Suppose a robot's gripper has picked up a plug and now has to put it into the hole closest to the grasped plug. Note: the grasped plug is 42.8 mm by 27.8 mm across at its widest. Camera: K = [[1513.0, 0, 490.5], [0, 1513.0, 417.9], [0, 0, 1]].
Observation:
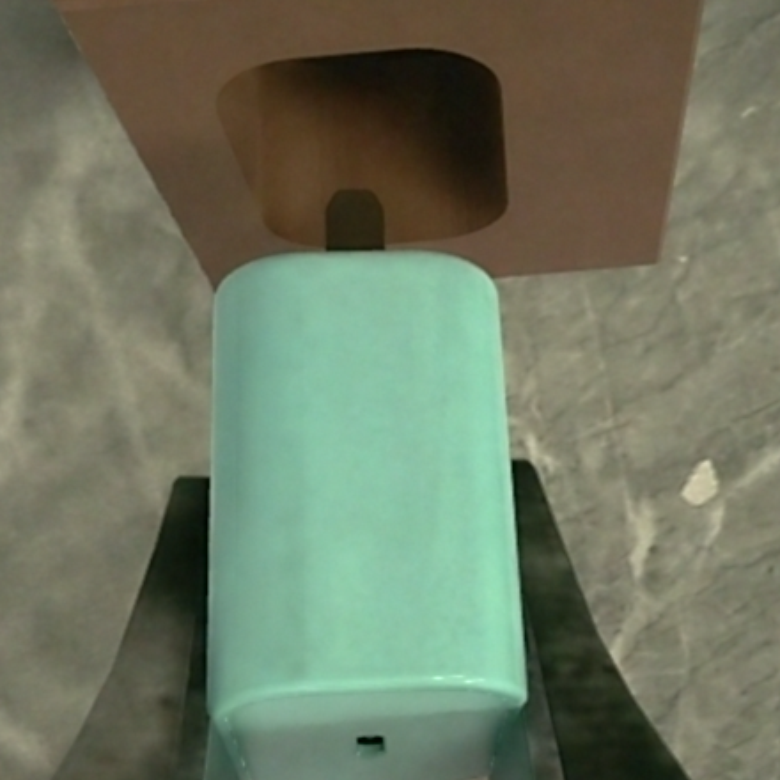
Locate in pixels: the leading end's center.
(355, 223)
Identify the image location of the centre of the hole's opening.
(373, 160)
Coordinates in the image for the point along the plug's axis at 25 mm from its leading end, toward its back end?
(361, 429)
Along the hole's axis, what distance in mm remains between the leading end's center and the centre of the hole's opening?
5.3 mm
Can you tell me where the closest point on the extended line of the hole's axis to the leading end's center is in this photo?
(376, 205)
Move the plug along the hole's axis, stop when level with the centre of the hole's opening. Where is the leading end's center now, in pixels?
(352, 180)
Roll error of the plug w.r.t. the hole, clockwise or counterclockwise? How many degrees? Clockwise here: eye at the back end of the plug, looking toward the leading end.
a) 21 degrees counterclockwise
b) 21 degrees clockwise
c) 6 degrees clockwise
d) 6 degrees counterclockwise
c
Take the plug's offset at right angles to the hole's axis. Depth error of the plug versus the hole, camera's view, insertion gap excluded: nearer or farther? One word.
farther
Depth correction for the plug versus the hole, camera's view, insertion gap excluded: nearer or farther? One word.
nearer
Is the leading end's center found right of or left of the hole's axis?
left
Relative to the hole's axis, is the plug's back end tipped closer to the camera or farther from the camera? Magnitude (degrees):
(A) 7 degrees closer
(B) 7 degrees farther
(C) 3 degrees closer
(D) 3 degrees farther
A
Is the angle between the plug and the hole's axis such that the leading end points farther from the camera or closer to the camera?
farther
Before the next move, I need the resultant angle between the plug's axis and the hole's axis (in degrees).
7
